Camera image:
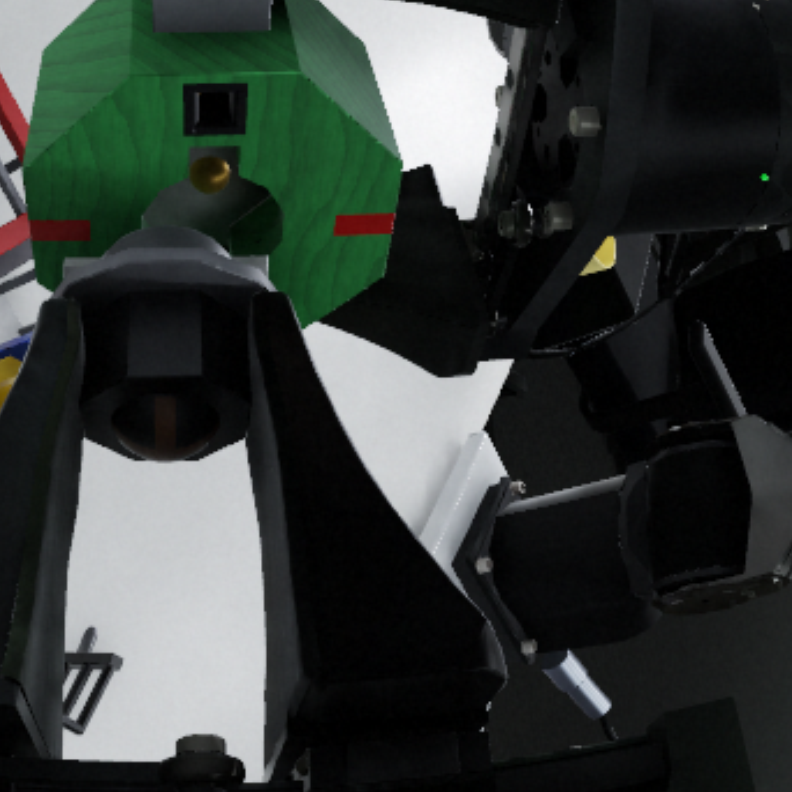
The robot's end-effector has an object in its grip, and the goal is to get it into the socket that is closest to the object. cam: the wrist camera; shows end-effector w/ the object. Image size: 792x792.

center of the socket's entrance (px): (213, 227)
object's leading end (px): (166, 264)
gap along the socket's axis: 7.0 mm
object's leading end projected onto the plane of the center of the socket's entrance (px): (165, 237)
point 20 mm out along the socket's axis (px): (218, 309)

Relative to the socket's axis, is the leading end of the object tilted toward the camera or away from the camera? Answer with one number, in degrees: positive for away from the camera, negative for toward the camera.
-6
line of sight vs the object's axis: 50 degrees
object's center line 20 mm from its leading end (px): (165, 359)

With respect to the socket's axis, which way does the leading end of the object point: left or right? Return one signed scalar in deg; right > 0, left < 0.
0

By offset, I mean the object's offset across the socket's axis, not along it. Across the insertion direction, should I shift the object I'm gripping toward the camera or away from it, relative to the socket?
I should shift it toward the camera.

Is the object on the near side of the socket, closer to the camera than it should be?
No
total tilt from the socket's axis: 6 degrees
